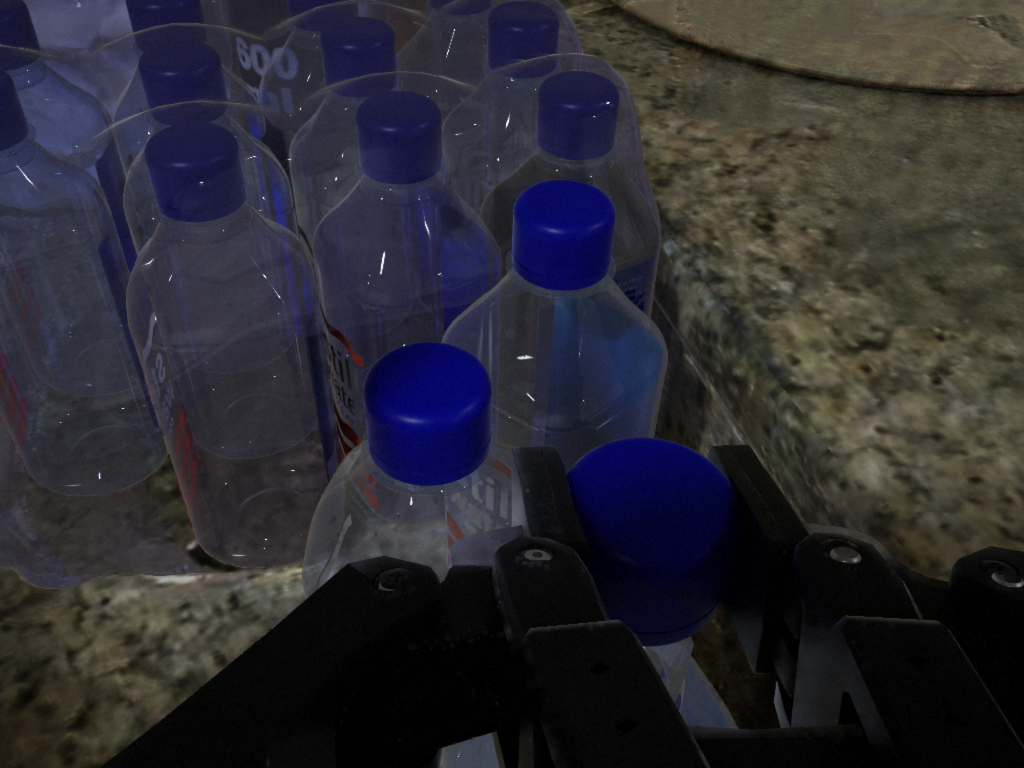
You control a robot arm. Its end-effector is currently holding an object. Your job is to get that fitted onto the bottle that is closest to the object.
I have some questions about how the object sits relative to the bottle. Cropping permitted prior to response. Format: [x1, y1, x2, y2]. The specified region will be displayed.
[470, 400, 760, 690]
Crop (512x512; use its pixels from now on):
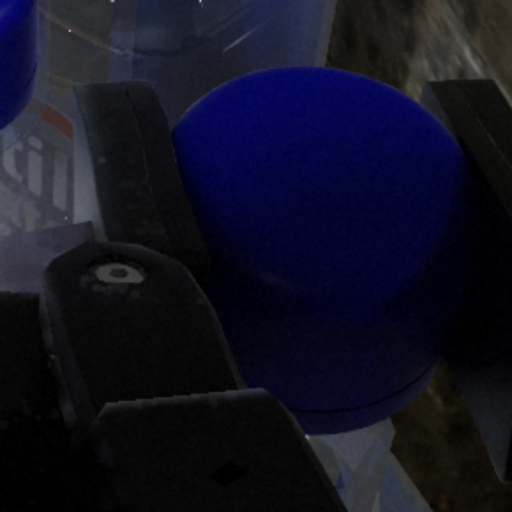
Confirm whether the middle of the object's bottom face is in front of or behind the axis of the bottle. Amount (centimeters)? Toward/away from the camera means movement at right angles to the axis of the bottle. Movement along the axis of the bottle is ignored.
0.3 cm behind
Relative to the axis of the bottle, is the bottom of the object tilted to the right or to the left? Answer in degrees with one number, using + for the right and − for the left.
-0.3
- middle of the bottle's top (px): (275, 409)
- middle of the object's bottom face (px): (294, 304)
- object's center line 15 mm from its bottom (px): (314, 206)
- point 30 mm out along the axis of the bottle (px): (311, 221)
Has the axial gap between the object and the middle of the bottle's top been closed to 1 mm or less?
no
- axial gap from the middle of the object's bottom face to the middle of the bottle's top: 1.3 cm
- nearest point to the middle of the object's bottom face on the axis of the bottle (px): (290, 331)
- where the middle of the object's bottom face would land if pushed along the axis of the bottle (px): (279, 382)
